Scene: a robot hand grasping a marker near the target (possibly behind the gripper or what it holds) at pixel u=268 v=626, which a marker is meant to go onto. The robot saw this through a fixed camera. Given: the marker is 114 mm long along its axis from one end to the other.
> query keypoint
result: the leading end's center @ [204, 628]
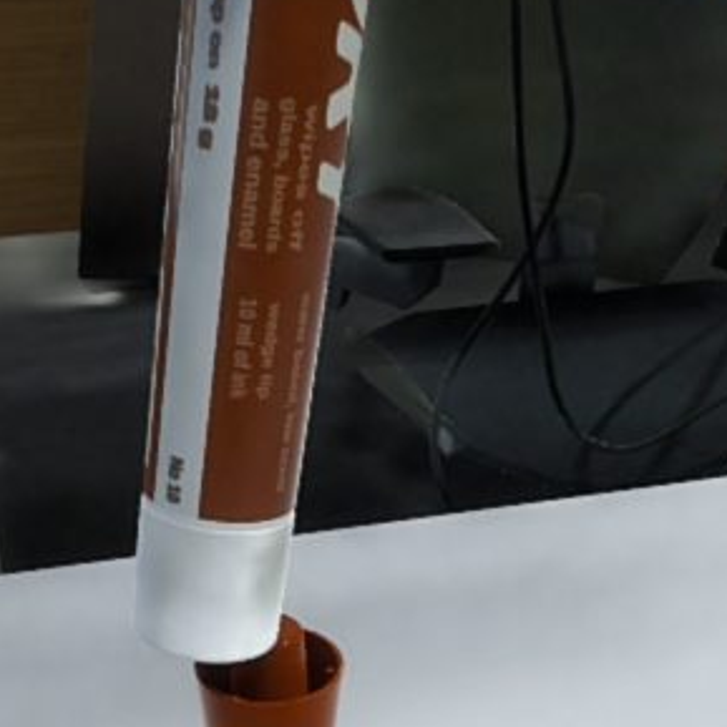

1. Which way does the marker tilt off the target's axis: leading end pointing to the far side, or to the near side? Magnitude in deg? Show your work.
If it were straight, the marker would be seen about 59° from end-on
It's seen about 63° from end-on
Its back end leans 63 - 59 = 4° to the far side, so its leading end points to the near side
Final answer: near side, 4 degrees
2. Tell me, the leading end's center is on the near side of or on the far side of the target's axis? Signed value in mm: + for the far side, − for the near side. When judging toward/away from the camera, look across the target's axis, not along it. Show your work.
Leading end at [204, 628], target at [268, 626]
Gap along the axis ≈ 2.6 mm
Pushed straight on, it lands at [205, 646]
Its miss has a component of 17.3 px to the near side
Scale that way ≈ 4.26 px/mm
Offset = 17.3 / 4.26 = 4.1 mm
Final answer: -4.1
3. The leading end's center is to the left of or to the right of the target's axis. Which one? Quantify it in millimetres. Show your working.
Leading end at [204, 628], target at [268, 626]
Gap along the axis ≈ 2.6 mm
Pushed straight on, it lands at [205, 646]
Its miss has a component of 63.5 px left
Scale that way ≈ 8.08 px/mm
Offset = 63.5 / 8.08 = 7.9 mm
Final answer: left, 7.9 mm
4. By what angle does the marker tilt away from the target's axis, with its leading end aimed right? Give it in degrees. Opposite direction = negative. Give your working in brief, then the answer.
Leading end at [204, 628]
50 mm back along its center line: [253, 193]
If it were straight, that would be at [181, 196]
The difference has a component of 71.5 px right
At about 9.96 px/mm, that's 71.5 / 9.96 = 7.2 mm
Its back end leans asin(7.2 / 50) = 8° that way, so its leading end points left
Final answer: -8
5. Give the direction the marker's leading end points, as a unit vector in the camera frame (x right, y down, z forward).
[-0.10, 0.89, 0.43]
